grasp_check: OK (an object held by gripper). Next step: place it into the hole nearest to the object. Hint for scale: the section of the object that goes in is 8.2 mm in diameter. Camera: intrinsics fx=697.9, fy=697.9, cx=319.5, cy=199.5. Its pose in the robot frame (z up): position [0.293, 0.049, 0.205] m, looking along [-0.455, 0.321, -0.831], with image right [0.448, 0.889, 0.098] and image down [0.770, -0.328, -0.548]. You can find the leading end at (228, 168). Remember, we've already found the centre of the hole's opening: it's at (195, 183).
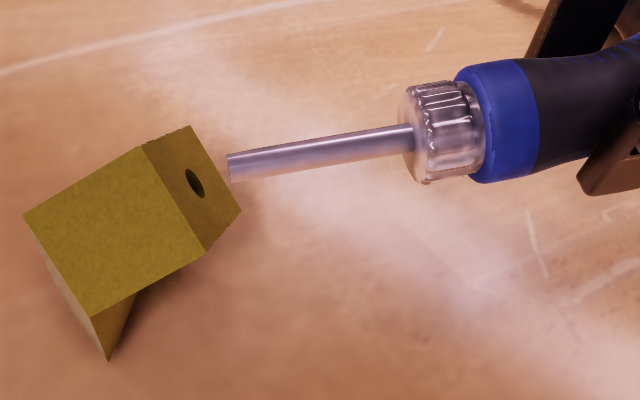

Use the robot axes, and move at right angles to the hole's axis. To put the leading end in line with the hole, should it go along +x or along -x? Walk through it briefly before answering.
Move toward the bottom of the picture ≈ -1.0 mm, along [0.84, 0.19, -0.51]
Move to the far side ≈ 2.8 mm, along [-0.54, 0.47, -0.70]
x: -1.0 × 0.84 + 2.8 × -0.54 = -2.4 mm
=> -x
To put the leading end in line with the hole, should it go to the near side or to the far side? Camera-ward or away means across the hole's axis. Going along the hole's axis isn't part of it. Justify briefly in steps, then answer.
Leading end at (228, 168), hole at (195, 183)
Gap along the axis ≈ 11.1 mm
Pushed straight in, it lands at (194, 188)
Its miss has a component of 3.4 px to the near side
Scale that way ≈ 1.2 px/mm
Offset = 3.4 / 1.2 = 2.8 mm
=> Far side
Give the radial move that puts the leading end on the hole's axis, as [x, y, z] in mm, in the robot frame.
[-2.4, 1.1, -1.5]
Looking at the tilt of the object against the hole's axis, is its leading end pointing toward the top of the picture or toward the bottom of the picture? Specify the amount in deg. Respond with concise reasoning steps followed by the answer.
Leading end at (228, 168)
50 mm back along its center line: (405, 137)
If it were straight, that would be at (392, 74)
The difference has a component of 63.5 px toward the bottom of the picture
At about 3.74 px/mm, that's 63.5 / 3.74 = 17.0 mm
Its tail end leans asin(17.0 / 50) = 20° that way, so its leading end points toward the top of the picture
=> Up, 20 degrees
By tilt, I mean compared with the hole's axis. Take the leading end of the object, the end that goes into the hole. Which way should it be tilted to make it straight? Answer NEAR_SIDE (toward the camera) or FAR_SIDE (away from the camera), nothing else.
FAR_SIDE
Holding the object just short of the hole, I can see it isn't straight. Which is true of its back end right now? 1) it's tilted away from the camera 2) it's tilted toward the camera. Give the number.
1
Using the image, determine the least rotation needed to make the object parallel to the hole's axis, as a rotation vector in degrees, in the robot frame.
[25, -6, 5]
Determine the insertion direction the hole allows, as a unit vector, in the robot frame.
[-0.11, -0.86, -0.49]
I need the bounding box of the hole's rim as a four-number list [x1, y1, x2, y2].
[185, 168, 204, 198]
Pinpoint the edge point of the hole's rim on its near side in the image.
(190, 186)
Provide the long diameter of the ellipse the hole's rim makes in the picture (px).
34 px
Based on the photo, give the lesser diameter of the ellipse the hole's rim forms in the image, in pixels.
11 px
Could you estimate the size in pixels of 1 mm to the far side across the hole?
1.2
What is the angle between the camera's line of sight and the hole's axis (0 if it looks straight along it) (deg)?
71 degrees
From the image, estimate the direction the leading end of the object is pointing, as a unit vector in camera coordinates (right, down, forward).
[-0.97, 0.18, -0.16]
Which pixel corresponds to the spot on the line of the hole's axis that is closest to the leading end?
(228, 163)
